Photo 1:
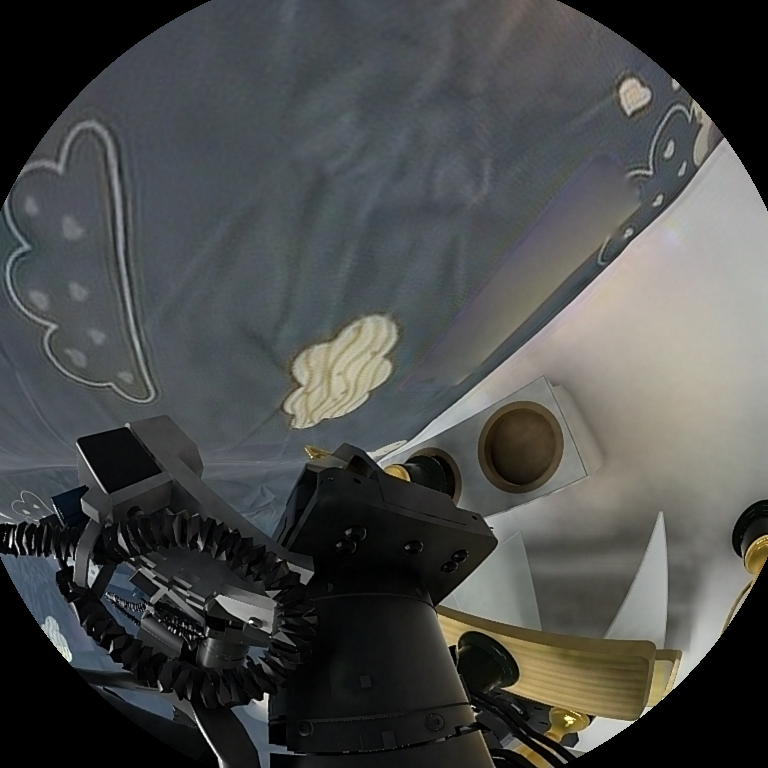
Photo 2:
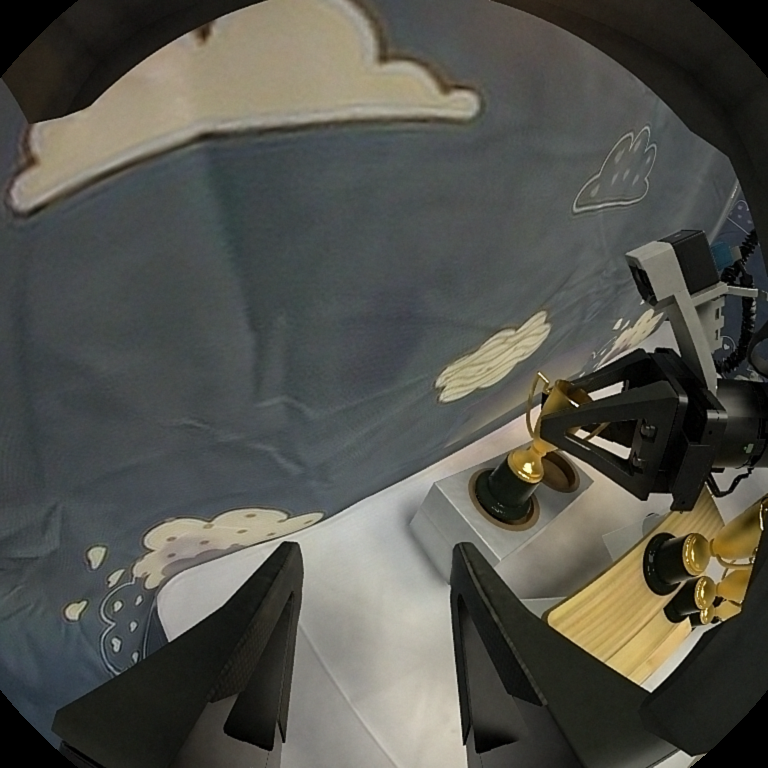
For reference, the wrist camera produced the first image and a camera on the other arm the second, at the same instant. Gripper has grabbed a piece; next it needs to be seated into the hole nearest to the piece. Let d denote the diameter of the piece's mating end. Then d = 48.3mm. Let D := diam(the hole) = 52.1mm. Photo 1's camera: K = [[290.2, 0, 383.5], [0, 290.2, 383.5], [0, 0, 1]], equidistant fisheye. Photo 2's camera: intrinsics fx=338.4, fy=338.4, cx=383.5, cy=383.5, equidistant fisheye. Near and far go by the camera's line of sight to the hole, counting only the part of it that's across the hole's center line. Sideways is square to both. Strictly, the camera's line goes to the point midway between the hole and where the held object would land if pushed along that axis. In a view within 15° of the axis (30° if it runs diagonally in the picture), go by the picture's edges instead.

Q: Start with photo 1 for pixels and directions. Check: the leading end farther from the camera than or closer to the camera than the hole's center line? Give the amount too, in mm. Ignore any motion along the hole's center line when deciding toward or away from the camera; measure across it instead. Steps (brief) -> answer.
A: Photo 1: leading end at (420, 484), hole at (427, 486)
Photo 2: leading end at (502, 494), hole at (505, 497)
Let g be the gap along the axis, d the offset away from photo 1's camera, and s the offset downward in photo 1
s ≈ -0.7 mm
In photo 1 it looks 5.4 mm out along the axis: 0.59 g + 0.81 d = 5.4
In photo 2 it looks 0.7 mm out along the axis: 0.77 g - 0.52 d - 0.36 s = 0.7
Solving: g = 3.4 mm, d = 4.2 mm
Answer: 4.2 mm farther
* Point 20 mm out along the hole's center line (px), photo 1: (411, 485)
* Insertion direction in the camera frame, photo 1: [0.70, 0.29, 0.65]
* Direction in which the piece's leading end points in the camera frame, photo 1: [0.68, 0.27, 0.68]
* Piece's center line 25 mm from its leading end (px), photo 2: (520, 472)
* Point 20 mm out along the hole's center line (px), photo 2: (518, 480)
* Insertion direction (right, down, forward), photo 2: [-0.26, 0.82, 0.52]
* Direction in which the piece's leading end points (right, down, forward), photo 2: [-0.29, 0.80, 0.53]
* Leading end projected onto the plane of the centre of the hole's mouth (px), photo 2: (500, 497)
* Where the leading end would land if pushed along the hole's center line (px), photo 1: (422, 485)
